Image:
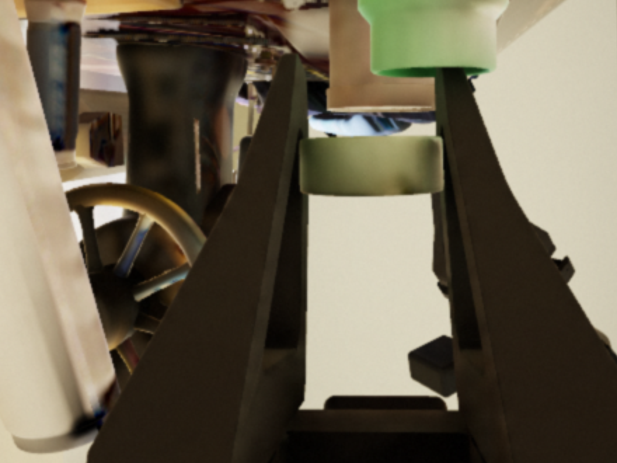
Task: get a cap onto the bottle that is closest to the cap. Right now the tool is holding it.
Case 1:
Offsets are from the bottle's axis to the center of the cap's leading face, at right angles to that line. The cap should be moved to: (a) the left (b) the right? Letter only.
b
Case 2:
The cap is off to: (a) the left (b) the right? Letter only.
a
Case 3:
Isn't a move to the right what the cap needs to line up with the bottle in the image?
Yes
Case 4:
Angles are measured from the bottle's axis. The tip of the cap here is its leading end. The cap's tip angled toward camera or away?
away
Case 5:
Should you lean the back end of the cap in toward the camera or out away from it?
away
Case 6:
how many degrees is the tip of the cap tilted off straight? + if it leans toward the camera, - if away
-2.5°
